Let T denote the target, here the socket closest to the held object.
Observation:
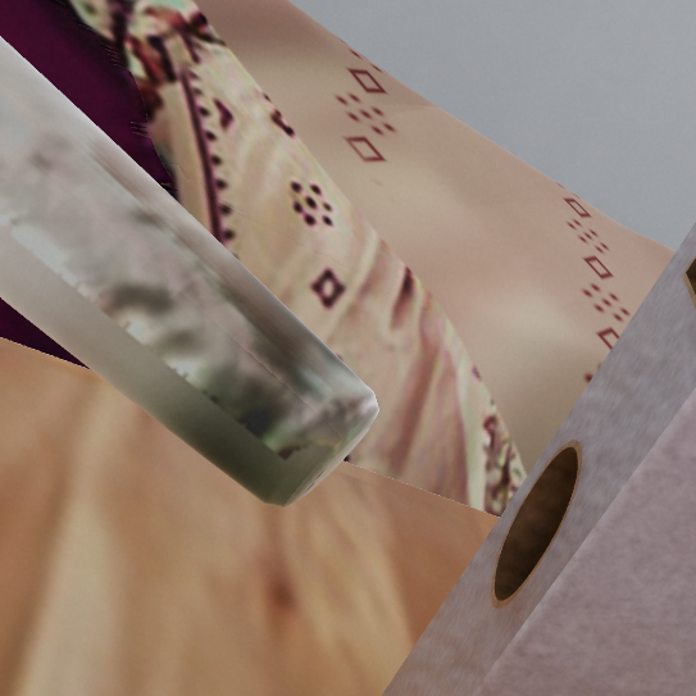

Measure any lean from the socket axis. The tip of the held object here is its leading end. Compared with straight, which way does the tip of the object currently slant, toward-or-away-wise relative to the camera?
Toward the camera
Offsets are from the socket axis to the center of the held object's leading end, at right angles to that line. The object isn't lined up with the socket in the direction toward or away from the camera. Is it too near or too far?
Too far
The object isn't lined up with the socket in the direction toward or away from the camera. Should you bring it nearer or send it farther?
Nearer
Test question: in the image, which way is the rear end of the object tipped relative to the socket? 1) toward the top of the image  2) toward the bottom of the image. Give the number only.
1
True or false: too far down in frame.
True
